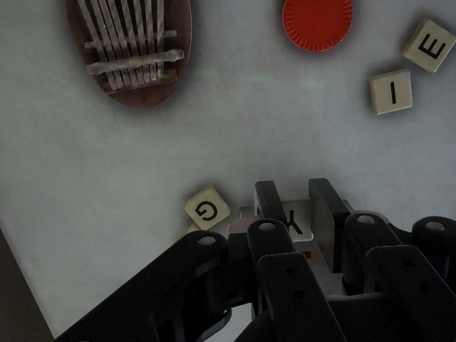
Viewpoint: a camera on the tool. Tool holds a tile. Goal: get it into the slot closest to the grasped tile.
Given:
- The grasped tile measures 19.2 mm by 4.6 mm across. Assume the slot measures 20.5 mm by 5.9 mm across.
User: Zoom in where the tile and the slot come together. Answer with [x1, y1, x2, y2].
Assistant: [220, 190, 340, 310]
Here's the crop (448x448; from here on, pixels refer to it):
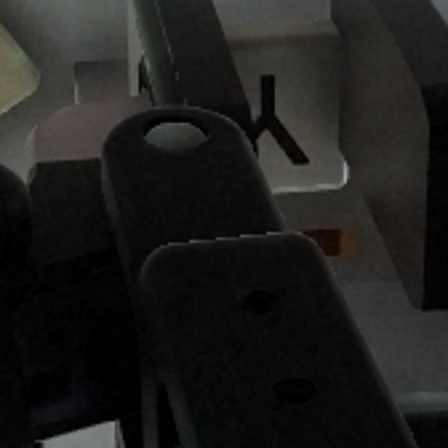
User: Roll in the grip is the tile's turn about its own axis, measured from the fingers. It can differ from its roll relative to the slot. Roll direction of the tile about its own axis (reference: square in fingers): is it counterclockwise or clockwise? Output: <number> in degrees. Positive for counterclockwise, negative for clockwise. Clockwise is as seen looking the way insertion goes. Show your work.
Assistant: Across its leading end, its midline runs from [174, 193] to [345, 181]
Square in the fingers, that would run from [174, 192] to [345, 182]
So it's rolled about 1° counterclockwise
So: 1
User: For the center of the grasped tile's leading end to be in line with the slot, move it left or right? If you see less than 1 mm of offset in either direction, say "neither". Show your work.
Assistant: Leading end at [259, 187], slot at [257, 247]
Gap along the axis ≈ 9.2 mm
Pushed straight in, it lands at [260, 259]
Its miss has a component of 3.3 px right
Scale that way ≈ 8.88 px/mm
Offset = 3.3 / 8.88 = 0.4 mm
So: neither
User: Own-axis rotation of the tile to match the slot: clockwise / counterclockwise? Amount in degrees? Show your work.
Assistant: Across its leading end, its midline runs from [174, 193] to [345, 181]
Matched to the slot, that would run from [173, 192] to [345, 182]
So it's rolled about 1° counterclockwise
So: Clockwise, 1°
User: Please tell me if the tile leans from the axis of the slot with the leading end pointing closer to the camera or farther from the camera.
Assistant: Farther
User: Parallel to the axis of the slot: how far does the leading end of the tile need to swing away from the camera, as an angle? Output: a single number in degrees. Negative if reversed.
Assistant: -2
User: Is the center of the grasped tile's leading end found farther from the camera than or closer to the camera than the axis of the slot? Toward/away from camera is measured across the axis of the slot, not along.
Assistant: Closer
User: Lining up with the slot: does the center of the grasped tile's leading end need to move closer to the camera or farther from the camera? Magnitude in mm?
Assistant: Farther, 2.7 mm
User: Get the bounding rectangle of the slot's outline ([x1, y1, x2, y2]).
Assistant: [165, 228, 352, 267]
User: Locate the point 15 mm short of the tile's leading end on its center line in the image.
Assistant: [261, 65]
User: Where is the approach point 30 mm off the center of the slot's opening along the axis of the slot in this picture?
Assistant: [253, 4]
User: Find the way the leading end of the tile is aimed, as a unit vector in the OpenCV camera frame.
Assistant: [0.04, 0.93, 0.36]
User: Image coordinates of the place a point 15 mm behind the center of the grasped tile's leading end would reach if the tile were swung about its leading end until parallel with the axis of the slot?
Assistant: [257, 63]
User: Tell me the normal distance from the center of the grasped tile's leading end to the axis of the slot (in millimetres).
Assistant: 2.7 mm
